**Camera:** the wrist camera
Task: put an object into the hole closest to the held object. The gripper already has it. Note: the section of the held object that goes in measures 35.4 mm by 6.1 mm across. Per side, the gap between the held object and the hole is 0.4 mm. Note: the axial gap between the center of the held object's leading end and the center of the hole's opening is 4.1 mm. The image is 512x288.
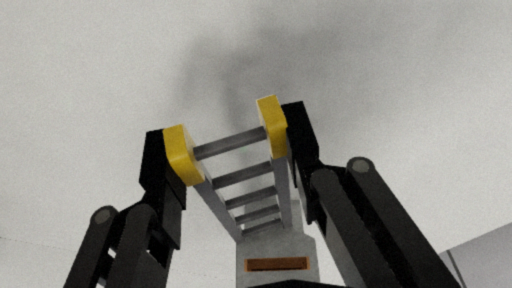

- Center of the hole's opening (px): [276, 264]
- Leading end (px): [264, 233]
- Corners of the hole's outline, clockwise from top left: [246, 259], [306, 257], [307, 269], [247, 271]
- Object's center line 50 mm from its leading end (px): [254, 206]
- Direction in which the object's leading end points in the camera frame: [0.12, 0.51, 0.85]
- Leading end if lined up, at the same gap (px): [276, 263]
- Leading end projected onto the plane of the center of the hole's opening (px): [265, 235]
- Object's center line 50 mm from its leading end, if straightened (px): [261, 207]
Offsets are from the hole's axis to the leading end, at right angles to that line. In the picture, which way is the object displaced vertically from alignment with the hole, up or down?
Up
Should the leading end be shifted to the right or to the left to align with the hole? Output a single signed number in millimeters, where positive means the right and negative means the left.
6.9
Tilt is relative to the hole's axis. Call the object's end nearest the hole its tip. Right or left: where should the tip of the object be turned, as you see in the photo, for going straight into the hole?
left
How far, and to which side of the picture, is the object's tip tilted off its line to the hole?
4.1° to the right
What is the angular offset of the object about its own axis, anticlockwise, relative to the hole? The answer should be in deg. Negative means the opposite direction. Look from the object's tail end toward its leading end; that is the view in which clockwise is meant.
14.9
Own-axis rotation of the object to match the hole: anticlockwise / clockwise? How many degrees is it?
Clockwise, 14.9°
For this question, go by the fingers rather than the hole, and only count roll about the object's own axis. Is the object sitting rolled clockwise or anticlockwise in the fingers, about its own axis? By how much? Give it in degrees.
Anticlockwise, 7.6°
